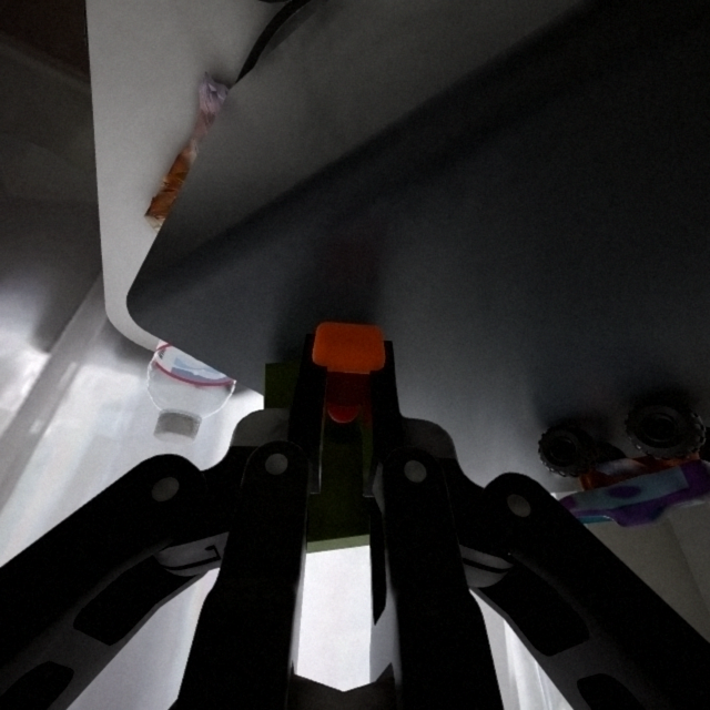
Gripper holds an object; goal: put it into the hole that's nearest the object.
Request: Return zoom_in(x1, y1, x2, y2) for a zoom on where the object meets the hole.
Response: zoom_in(220, 300, 430, 510)
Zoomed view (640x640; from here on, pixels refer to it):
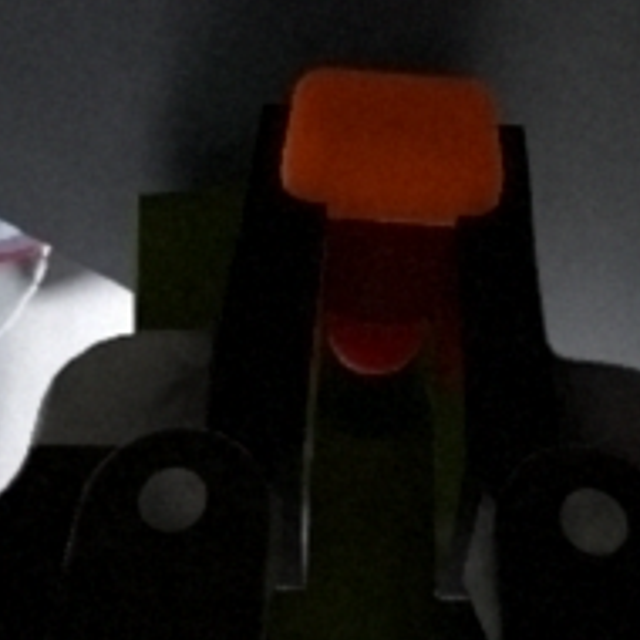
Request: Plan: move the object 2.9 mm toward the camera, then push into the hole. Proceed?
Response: Not yet. That move goes the wrong way. Tilt the object's back end 22° toward the camera, pivoting on its leading end. Move the object 2.9 mm away from the camera. Then push it straight in.
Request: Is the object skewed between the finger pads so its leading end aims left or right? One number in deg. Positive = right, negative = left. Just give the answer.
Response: 0
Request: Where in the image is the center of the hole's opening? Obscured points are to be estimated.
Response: (374, 365)
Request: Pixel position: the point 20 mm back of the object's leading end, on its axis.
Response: (387, 207)
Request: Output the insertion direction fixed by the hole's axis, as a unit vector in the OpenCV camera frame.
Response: [-0.07, 0.55, 0.83]
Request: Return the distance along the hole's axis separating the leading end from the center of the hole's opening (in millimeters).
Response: 8.2
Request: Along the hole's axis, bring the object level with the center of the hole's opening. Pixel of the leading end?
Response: (369, 389)
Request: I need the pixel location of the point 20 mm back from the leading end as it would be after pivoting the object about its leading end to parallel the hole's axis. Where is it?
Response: (382, 270)
